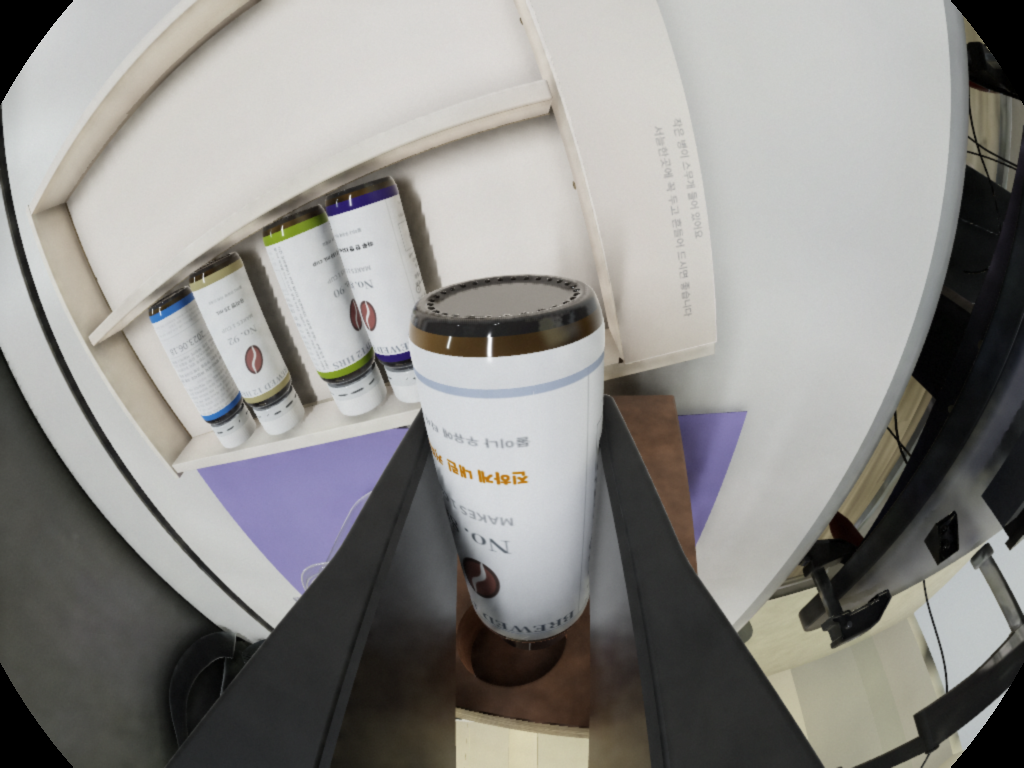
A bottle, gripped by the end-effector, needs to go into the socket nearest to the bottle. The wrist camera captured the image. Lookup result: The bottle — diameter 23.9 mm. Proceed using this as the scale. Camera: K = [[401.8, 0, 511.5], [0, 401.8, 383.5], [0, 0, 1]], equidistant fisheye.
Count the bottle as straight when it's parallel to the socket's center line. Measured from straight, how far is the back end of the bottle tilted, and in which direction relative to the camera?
5°, away from the camera
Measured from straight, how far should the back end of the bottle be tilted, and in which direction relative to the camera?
5°, toward the camera
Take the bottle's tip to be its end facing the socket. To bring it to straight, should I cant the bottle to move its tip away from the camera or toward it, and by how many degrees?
Tip away from the camera, 5°
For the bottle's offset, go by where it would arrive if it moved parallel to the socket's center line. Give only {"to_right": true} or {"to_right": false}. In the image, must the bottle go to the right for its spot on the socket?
{"to_right": false}
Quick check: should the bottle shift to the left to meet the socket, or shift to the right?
It should shift to the left.
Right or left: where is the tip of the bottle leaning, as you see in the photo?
left
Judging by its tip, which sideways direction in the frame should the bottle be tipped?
Right
